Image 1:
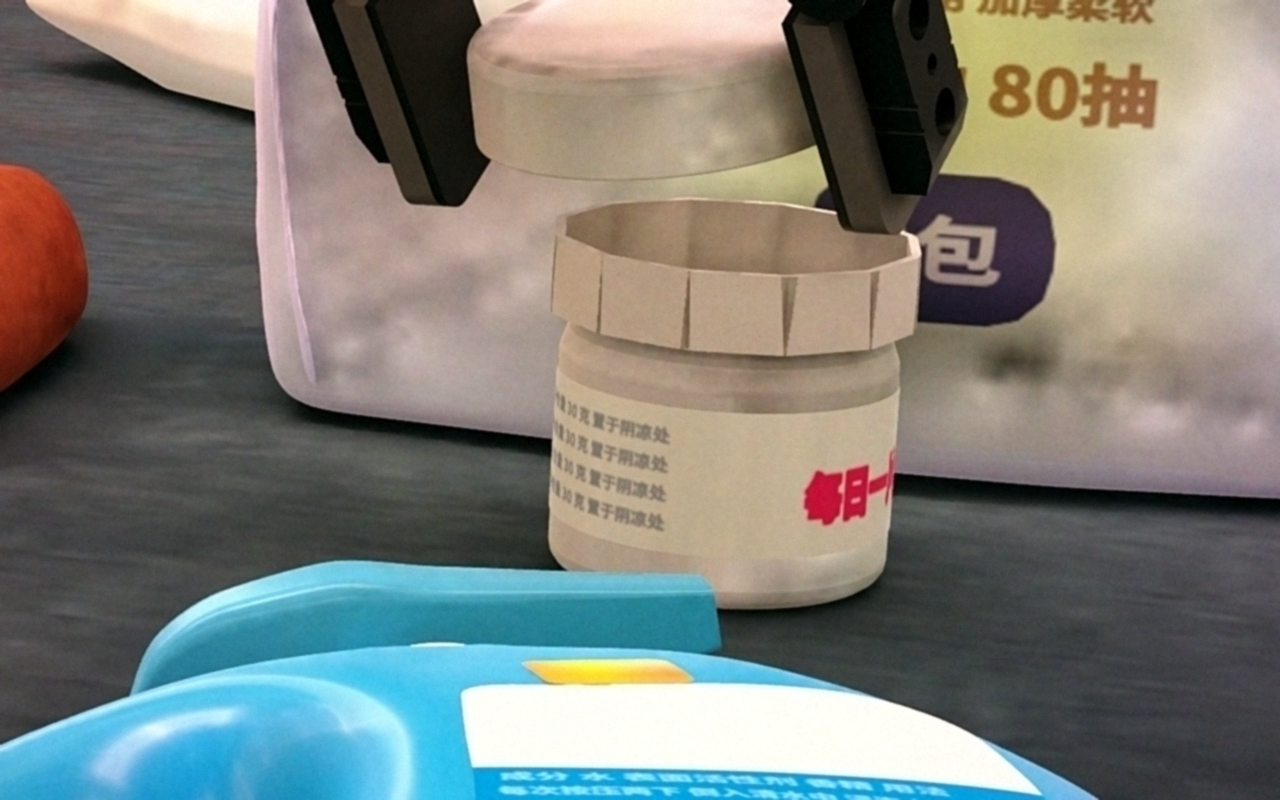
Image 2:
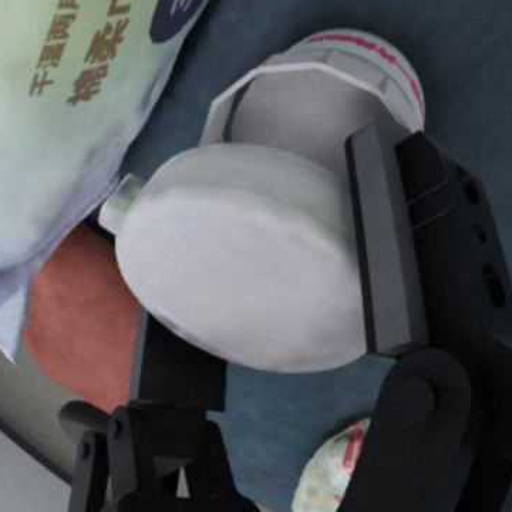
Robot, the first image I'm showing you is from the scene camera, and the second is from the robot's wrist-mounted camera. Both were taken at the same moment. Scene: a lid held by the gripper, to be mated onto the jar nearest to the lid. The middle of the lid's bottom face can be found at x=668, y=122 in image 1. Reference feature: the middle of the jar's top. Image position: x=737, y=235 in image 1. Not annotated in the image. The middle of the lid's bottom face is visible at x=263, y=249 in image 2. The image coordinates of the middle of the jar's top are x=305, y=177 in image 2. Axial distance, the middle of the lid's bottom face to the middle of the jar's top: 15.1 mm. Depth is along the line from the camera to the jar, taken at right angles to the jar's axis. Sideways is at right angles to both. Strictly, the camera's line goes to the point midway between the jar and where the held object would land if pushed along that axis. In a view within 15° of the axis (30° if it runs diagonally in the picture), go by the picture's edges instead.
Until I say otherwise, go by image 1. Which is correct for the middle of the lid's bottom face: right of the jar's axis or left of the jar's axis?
left
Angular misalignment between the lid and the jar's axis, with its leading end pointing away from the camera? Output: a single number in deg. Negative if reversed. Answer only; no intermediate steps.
6
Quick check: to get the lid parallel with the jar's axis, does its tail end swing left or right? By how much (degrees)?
right, 9°
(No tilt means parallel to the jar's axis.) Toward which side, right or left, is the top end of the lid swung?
left
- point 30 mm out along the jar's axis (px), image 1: x=751, y=18
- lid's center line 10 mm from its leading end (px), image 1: x=661, y=51
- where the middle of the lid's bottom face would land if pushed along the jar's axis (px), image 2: x=286, y=210
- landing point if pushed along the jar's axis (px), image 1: x=662, y=230
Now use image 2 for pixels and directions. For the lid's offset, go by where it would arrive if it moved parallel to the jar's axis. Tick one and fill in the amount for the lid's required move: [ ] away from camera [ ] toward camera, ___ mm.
Toward camera, 10.3 mm
